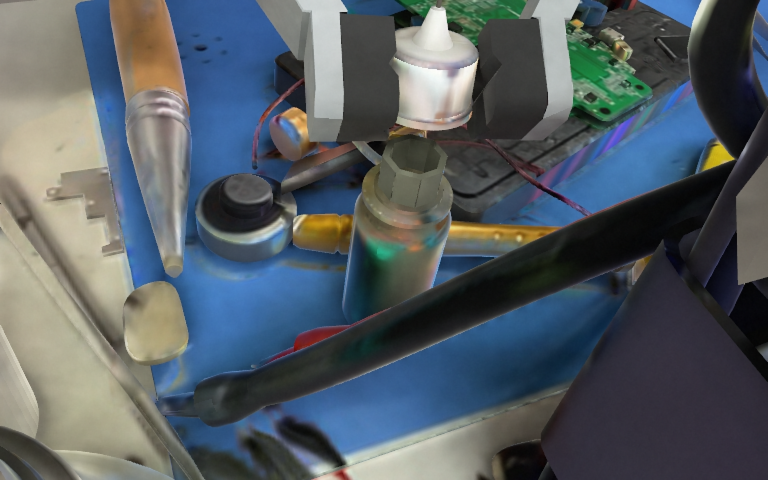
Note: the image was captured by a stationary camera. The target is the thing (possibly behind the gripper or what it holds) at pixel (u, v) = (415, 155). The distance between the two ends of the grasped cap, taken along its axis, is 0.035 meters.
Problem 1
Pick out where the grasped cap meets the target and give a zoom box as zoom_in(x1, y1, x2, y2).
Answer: zoom_in(320, 0, 580, 260)
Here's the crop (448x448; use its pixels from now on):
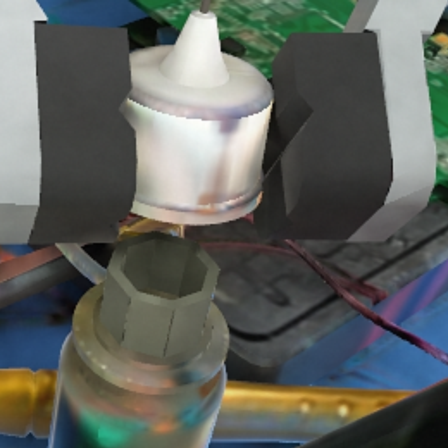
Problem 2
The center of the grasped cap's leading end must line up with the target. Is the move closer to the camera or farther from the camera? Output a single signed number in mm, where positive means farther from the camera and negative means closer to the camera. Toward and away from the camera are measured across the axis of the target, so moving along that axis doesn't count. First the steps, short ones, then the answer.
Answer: Bottom at (177, 179), target at (164, 268)
Gap along the axis ≈ 11.2 mm
Pushed straight on, it lands at (162, 253)
Its miss has a component of 14.2 px farther from the camera
Scale that way ≈ 5.47 px/mm
Offset = 14.2 / 5.47 = 2.6 mm
Final answer: -2.6
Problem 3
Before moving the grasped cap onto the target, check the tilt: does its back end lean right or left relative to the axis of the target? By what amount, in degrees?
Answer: Left, 3°
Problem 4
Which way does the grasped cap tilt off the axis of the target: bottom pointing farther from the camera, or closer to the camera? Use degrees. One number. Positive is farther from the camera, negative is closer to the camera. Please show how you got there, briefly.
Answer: Bottom at (177, 179)
20 mm back along its center line: (204, 6)
If it were straight, that would be at (210, 21)
The difference has a component of 15.7 px farther from the camera
At about 5.07 px/mm, that's 15.7 / 5.07 = 3.1 mm
Its back end leans asin(3.1 / 20) = 9° that way, so its bottom points closer to the camera
Final answer: -9
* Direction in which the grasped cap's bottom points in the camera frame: [-0.10, 0.76, 0.64]
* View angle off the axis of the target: 49°
